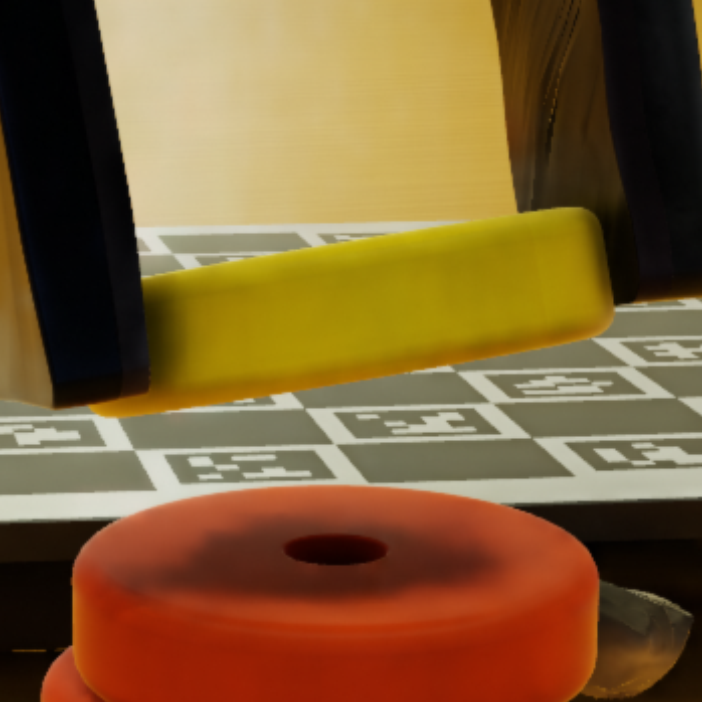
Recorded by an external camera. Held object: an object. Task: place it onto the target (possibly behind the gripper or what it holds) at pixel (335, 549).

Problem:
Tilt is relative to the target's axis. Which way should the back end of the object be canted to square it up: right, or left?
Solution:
It should be canted right.
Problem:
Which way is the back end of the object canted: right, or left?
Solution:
It's canted left.
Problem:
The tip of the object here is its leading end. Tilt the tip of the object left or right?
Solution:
Left
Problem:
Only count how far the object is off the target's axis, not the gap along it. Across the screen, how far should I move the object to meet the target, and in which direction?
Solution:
1.1 mm to the left
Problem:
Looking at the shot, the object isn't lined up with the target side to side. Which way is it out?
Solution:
Right
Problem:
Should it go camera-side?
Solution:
No.
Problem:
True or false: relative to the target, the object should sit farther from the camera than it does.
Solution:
True
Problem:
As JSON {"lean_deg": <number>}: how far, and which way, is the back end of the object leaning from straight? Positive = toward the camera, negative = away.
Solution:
{"lean_deg": -13}
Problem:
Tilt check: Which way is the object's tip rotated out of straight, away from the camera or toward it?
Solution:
The tip is rotated 13° toward the camera.
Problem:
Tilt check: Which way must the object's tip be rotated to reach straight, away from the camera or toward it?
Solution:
The tip must be rotated 13° away from the camera.
